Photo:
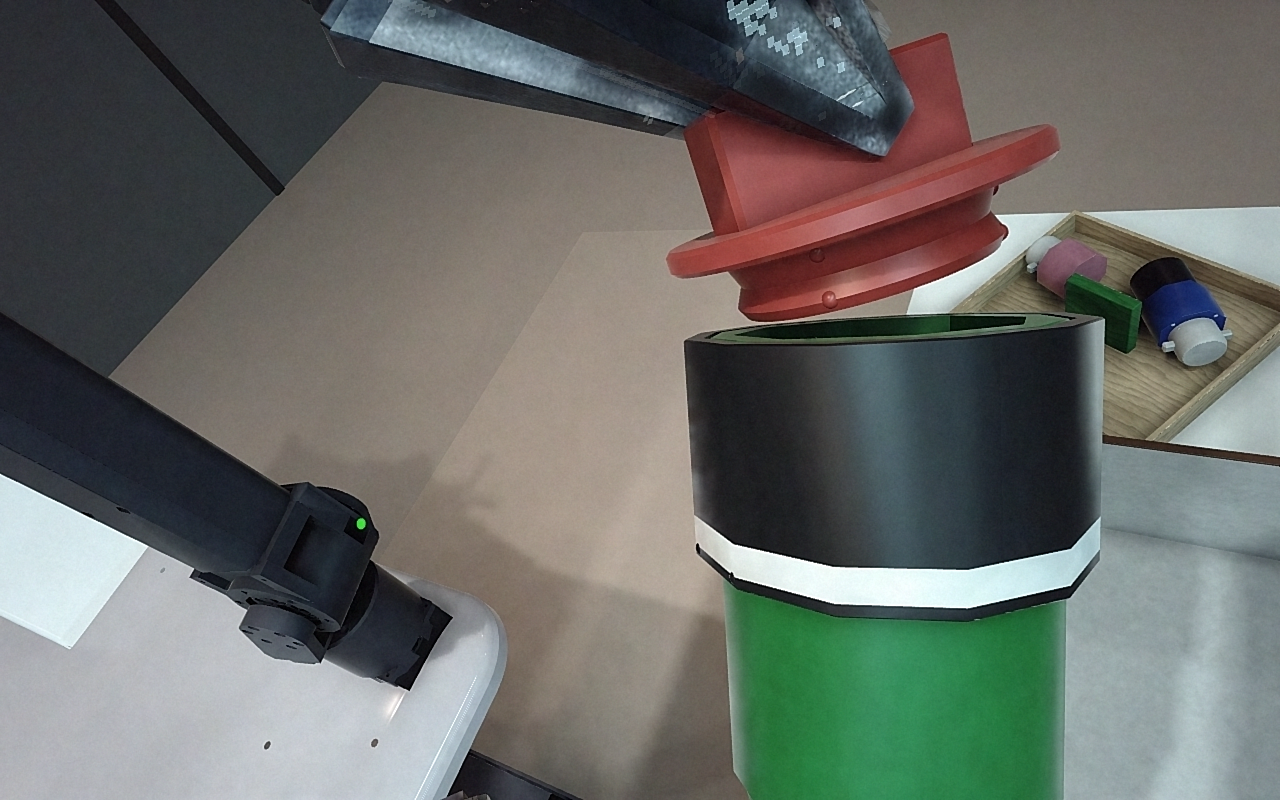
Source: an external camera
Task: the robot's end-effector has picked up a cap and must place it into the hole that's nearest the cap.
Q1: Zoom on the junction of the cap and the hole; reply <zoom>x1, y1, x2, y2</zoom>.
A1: <zoom>530, 70, 1150, 690</zoom>
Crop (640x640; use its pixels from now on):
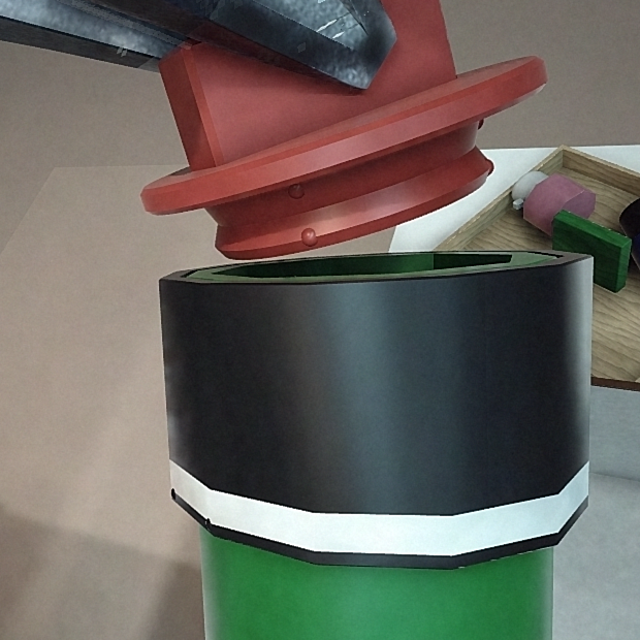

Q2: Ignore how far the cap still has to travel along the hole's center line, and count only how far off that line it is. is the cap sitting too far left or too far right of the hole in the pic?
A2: too far left

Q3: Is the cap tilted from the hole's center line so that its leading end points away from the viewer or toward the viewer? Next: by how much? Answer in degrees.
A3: Away, 10°

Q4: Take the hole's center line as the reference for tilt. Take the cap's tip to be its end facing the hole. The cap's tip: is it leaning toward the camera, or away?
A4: away

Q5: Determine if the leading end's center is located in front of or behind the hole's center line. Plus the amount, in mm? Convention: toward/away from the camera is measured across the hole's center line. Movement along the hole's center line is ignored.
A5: Unclear from this view: somewhere between 7.0 mm in front and 4.0 mm behind. I'd look again from closer, or from another side.

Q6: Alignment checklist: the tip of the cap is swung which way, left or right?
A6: right

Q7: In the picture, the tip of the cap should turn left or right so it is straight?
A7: left
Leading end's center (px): [347, 215]
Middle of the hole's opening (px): [358, 264]
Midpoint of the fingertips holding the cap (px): [344, 77]
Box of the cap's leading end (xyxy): [219, 171, 496, 261]
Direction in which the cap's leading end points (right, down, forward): [0.33, 0.92, 0.22]
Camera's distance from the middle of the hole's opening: 12.4 cm
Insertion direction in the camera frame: [0.07, 0.99, 0.14]
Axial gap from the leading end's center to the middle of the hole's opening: 7.6 mm
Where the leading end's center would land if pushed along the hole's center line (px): [348, 265]
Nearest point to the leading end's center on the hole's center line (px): [357, 214]
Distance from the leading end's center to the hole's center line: 1.9 mm
